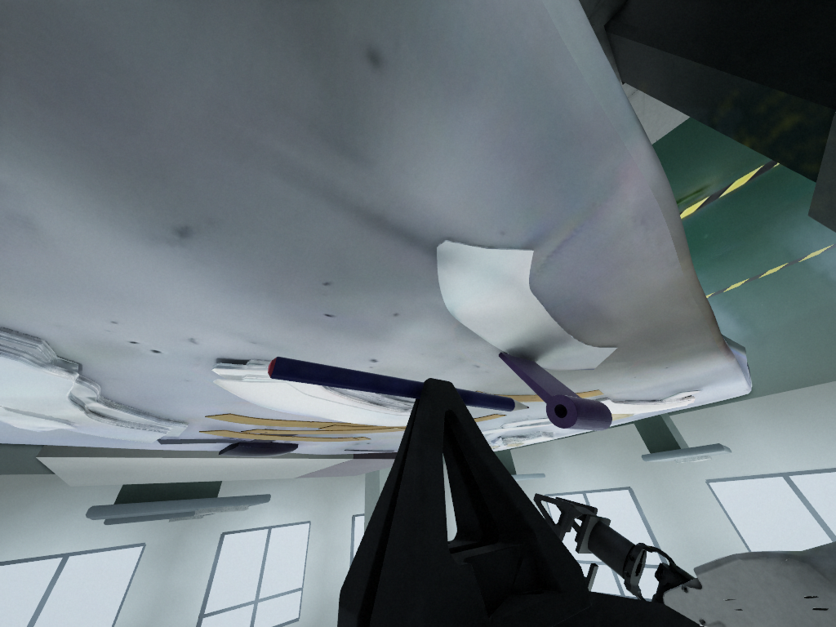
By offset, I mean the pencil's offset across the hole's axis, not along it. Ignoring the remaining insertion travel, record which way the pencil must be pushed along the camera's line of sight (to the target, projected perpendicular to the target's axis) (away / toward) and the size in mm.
Away, 2 mm
